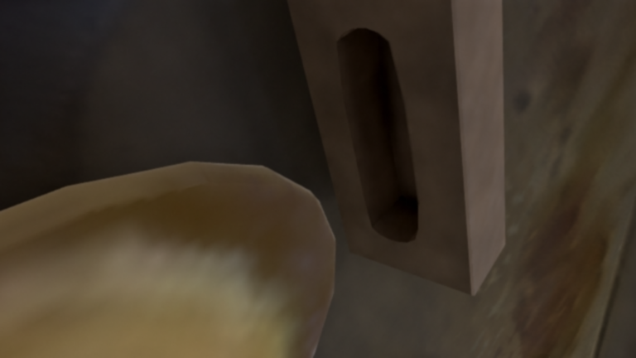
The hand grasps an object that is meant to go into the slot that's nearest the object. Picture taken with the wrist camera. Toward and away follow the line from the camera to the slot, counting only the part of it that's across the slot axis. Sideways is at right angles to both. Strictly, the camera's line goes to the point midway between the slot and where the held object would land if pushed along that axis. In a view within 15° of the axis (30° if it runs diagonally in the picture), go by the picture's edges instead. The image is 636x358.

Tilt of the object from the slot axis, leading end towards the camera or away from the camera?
Towards

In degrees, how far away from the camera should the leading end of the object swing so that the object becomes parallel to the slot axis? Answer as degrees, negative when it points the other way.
11

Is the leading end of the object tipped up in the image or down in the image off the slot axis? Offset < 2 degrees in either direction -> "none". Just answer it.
none

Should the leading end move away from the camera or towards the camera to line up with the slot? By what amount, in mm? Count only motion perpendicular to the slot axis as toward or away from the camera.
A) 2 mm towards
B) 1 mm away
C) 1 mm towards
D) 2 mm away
D

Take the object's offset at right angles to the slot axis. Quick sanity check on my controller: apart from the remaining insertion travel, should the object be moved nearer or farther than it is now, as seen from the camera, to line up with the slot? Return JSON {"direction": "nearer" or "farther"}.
{"direction": "farther"}

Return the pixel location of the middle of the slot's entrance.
(380, 149)

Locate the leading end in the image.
(319, 212)

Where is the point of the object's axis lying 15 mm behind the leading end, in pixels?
(246, 284)

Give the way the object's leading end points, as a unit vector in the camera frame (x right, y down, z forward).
[0.66, -0.62, 0.43]

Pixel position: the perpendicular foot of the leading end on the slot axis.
(312, 214)

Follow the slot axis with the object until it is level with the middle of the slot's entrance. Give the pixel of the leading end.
(387, 146)
